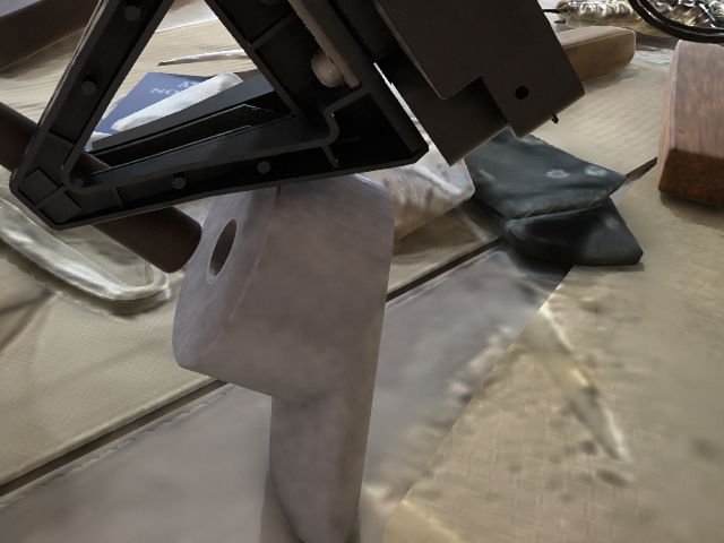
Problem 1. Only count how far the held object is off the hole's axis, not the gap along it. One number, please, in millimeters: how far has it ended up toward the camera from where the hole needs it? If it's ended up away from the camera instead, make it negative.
+2.1 mm

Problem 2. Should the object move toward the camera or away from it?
away

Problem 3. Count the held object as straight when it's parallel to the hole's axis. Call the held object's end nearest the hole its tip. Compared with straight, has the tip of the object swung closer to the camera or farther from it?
farther

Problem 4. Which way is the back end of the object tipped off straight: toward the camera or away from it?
The back end is tipped toward the camera.

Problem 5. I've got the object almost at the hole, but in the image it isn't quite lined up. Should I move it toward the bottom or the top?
top

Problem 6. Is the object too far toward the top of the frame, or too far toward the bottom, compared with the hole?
Too far toward the bottom

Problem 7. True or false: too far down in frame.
True

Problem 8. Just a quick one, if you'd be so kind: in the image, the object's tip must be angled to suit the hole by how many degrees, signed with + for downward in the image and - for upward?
-11°

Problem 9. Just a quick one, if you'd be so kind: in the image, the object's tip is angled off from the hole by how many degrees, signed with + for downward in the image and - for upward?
+11°

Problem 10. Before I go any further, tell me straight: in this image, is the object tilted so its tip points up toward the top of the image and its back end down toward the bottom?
No
